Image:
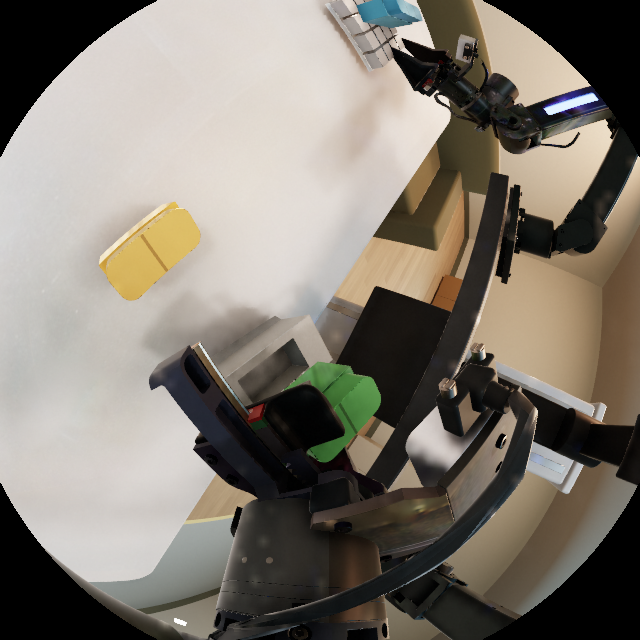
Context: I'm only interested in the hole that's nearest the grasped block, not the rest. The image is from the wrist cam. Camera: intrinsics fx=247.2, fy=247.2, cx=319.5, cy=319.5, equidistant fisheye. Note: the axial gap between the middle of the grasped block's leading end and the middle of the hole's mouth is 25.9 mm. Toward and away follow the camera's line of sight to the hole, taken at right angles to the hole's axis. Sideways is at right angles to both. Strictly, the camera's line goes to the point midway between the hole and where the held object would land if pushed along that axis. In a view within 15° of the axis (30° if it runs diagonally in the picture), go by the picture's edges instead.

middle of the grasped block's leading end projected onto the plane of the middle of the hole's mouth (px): (282, 394)
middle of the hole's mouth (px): (276, 373)
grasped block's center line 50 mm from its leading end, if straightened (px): (345, 412)
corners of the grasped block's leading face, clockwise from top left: (258, 410), (318, 360), (334, 389), (280, 438)
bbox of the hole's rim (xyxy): [237, 337, 309, 411]
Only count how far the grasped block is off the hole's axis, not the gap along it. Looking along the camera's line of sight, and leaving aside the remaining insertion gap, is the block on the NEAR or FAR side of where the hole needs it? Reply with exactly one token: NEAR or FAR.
FAR
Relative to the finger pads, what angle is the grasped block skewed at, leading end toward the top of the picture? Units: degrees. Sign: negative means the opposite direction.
1.0
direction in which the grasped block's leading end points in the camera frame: [-0.58, 0.05, 0.81]
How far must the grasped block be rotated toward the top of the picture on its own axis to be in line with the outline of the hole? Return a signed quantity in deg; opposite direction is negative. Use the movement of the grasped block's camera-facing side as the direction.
0.3
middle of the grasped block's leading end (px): (299, 399)
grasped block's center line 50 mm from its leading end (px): (341, 416)
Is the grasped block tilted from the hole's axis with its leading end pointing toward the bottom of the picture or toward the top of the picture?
up
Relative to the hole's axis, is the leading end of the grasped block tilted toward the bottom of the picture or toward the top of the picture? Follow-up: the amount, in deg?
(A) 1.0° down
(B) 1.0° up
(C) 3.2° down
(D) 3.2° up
D
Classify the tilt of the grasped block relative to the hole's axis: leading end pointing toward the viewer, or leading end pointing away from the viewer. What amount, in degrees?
away, 3.0°
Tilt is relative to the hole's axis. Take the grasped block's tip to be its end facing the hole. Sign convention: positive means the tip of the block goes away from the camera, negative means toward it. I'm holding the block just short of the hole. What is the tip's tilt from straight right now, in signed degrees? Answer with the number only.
3.0
